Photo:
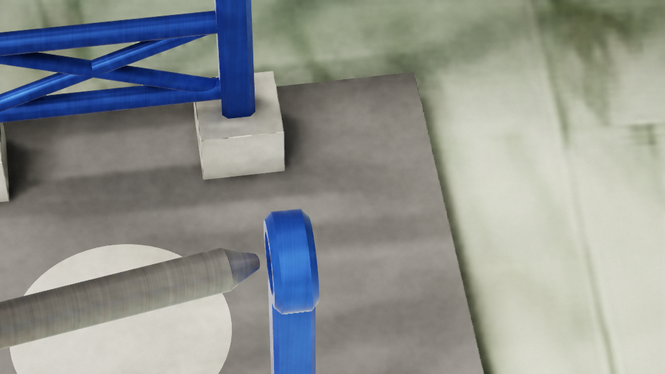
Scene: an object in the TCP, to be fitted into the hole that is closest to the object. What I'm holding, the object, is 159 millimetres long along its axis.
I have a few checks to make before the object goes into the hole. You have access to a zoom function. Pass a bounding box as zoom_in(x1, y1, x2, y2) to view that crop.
zoom_in(130, 200, 300, 370)
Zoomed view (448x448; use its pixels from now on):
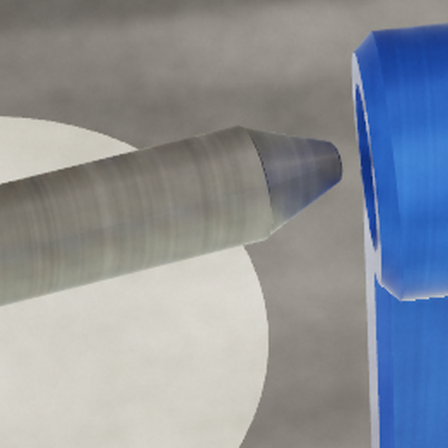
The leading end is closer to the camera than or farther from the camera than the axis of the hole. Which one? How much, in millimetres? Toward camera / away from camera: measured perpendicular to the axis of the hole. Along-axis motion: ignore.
Can't tell exactly from this view: somewhere between 11.0 mm closer and 2.0 mm farther. A closer look or another angle would help.
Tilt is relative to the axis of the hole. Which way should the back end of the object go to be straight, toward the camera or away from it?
Away from the camera, by 12°.
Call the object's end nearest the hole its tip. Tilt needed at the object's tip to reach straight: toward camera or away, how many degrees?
Toward, 12°
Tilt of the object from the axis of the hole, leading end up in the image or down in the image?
Up
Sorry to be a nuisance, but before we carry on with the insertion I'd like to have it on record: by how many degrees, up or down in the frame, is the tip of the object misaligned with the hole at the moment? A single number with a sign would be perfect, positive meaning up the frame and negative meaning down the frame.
+7°
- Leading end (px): (336, 161)
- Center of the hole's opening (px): (366, 168)
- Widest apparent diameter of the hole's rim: 161 px
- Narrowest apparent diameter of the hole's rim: 10 px
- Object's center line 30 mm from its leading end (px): (58, 230)
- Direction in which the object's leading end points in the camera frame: [0.92, -0.22, 0.31]
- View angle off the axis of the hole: 87°
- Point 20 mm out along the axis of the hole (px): (172, 190)
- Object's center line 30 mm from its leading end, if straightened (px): (44, 194)
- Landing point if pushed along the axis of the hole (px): (366, 157)
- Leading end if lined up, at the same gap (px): (337, 171)
